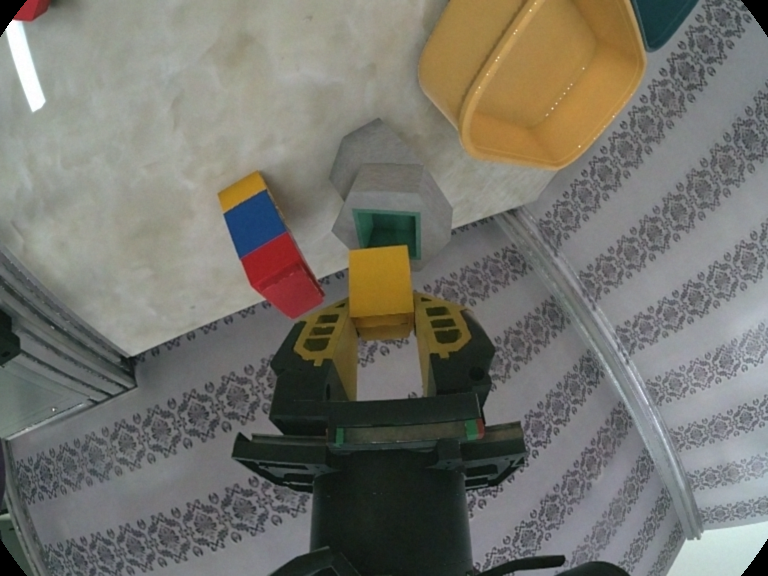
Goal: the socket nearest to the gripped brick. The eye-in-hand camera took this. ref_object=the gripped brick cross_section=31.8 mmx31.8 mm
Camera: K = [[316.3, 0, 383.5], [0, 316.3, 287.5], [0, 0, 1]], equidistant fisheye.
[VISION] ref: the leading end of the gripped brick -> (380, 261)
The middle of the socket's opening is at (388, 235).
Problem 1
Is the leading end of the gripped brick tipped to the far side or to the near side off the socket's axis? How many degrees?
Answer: near side, 9 degrees
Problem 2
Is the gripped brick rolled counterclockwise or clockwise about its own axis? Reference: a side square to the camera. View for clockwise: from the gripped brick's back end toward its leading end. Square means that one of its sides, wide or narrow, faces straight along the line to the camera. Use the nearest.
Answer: counterclockwise
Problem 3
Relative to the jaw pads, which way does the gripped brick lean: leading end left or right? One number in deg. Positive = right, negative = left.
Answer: -1
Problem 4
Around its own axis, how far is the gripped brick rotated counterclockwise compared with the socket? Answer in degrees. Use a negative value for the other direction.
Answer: -2
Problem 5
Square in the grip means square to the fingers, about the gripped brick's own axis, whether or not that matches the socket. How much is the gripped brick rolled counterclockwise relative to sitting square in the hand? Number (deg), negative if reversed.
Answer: 0
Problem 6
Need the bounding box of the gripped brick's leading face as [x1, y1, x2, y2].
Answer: [348, 245, 407, 276]
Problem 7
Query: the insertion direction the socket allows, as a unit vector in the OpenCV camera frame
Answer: [0.20, -0.79, 0.58]
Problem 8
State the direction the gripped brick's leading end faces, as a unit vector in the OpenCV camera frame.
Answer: [-0.06, -0.91, 0.42]
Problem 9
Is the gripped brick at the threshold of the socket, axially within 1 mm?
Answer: no
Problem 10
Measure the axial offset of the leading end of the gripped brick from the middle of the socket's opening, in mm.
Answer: 24.4 mm
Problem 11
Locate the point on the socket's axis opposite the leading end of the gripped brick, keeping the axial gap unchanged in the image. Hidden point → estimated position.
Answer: (380, 263)
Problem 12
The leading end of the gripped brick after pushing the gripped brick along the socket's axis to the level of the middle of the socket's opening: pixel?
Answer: (388, 233)
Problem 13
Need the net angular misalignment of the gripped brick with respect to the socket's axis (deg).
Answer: 19 degrees
